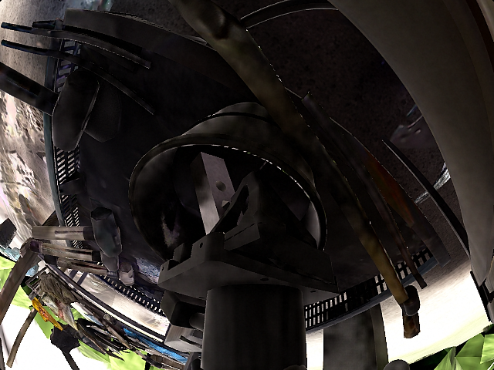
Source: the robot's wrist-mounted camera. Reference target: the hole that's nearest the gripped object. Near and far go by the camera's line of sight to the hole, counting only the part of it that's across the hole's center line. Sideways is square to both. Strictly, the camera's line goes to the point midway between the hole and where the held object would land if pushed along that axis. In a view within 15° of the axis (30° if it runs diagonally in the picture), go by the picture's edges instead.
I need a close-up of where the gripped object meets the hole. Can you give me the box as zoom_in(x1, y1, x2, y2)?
zoom_in(190, 150, 290, 250)
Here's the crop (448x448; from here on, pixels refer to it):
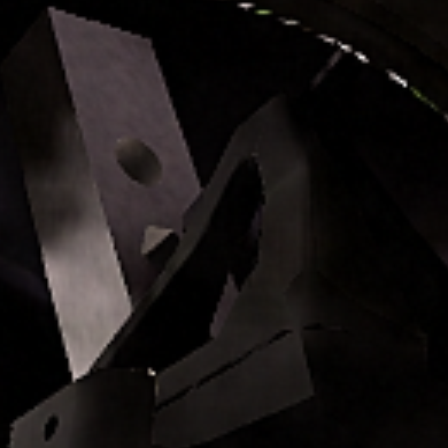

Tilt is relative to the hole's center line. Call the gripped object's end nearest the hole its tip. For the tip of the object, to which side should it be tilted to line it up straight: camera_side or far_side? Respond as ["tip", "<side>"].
["tip", "far_side"]

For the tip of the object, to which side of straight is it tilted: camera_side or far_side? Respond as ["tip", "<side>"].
["tip", "camera_side"]

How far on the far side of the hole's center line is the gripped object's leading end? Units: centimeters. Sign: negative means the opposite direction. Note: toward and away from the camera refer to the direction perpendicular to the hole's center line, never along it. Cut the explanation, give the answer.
0.63

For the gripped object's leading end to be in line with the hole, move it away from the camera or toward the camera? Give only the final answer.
Toward

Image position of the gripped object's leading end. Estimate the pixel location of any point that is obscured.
[202, 236]

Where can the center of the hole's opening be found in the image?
[168, 255]

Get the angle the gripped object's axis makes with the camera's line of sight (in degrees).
66

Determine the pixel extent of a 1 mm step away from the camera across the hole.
3.1

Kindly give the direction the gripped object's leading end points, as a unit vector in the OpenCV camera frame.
[-0.61, 0.73, 0.31]

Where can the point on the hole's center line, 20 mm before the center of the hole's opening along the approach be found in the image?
[232, 200]

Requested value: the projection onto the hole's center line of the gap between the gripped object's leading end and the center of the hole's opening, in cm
0.47

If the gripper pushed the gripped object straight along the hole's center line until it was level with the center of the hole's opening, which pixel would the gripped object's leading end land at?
[188, 248]
